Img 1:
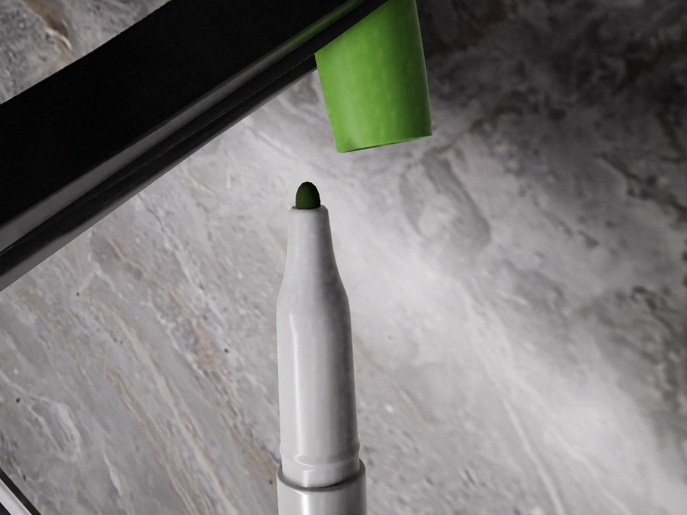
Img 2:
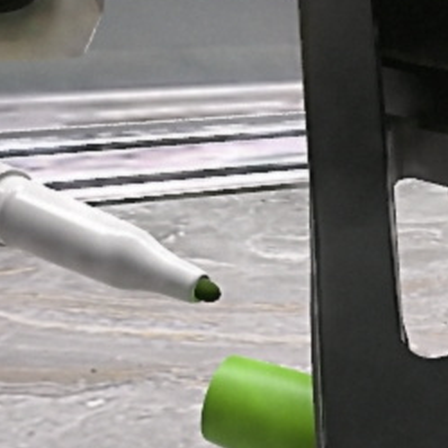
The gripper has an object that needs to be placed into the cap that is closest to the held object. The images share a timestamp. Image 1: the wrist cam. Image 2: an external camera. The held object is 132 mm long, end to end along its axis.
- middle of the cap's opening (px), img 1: [384, 144]
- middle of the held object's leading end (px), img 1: [306, 181]
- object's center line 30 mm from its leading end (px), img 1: [320, 449]
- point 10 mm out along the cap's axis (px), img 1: [400, 231]
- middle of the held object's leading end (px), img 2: [219, 296]
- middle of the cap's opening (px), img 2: [221, 398]
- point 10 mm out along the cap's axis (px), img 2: [146, 373]
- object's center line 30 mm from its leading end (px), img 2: [23, 214]
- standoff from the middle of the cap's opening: 2 mm
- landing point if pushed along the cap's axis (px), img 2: [238, 302]
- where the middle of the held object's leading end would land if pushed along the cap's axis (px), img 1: [302, 158]
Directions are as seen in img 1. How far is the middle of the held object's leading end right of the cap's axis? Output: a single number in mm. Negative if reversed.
-9
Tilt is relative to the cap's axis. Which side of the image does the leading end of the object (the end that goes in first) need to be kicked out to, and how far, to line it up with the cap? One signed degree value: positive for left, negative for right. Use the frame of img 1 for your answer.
8.2°
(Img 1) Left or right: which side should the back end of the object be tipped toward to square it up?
Right
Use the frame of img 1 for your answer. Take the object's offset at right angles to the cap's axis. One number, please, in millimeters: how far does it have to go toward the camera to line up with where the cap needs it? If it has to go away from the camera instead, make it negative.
-8 mm
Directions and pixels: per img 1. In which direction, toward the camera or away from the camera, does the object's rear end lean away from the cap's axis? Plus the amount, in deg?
away, 6.5°
